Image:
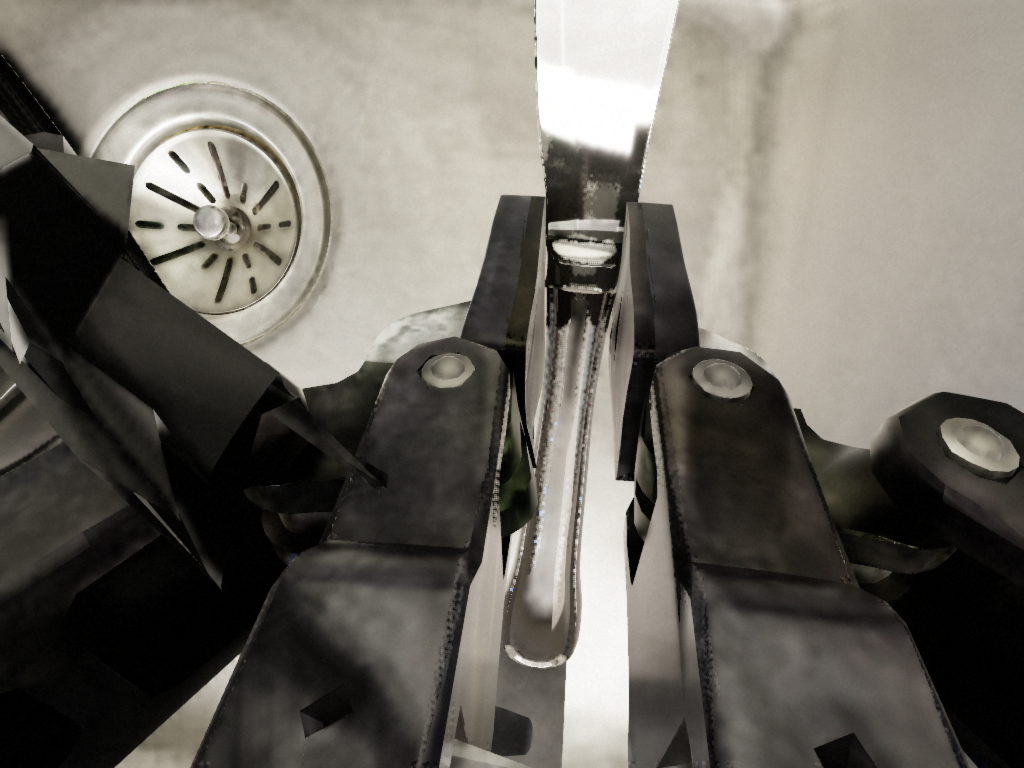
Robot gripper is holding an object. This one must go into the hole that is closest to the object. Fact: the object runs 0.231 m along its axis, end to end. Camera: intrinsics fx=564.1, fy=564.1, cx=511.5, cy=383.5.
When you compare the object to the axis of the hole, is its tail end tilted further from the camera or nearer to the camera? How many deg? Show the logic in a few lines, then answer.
If it were straight, the object would be seen about 33° from end-on
It's seen about 31° from end-on
Its tail end leans 33 - 31 = 2° nearer to the camera, so its leading end points further from the camera
Answer: 2° nearer

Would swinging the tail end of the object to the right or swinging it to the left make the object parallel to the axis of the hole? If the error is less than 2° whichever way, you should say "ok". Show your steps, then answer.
Leading end at [535, 656]
50 mm back along its center line: [551, 528]
If it were straight, that would be at [553, 525]
The difference has a component of 1.3 px to the left
At about 4.48 px/mm, that's 1.3 / 4.48 = 0.3 mm
Its tail end leans asin(0.3 / 50) = 0° that way
Answer: ok

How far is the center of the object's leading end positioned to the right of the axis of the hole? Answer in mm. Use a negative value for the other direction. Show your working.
Leading end at [535, 656], hole at [489, 729]
Gap along the axis ≈ 20.3 mm
Pushed straight in, it lands at [529, 697]
Its miss has a component of 37.2 px to the right
Scale that way ≈ 3.53 px/mm
Offset = 37.2 / 3.53 = 10.5 mm
Answer: +10.5

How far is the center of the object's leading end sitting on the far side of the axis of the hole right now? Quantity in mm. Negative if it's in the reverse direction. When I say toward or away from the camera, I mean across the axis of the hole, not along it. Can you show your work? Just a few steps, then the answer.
Leading end at [535, 656], hole at [489, 729]
Gap along the axis ≈ 20.3 mm
Pushed straight in, it lands at [529, 697]
Its miss has a component of 37.8 px further from the camera
Scale that way ≈ 3.61 px/mm
Offset = 37.8 / 3.61 = 10.5 mm
Answer: +10.5

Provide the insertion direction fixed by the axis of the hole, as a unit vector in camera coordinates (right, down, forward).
[-0.06, 0.85, 0.53]

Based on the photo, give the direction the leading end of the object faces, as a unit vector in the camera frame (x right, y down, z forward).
[-0.05, 0.83, 0.55]

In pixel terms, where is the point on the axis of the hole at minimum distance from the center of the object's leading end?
[491, 688]
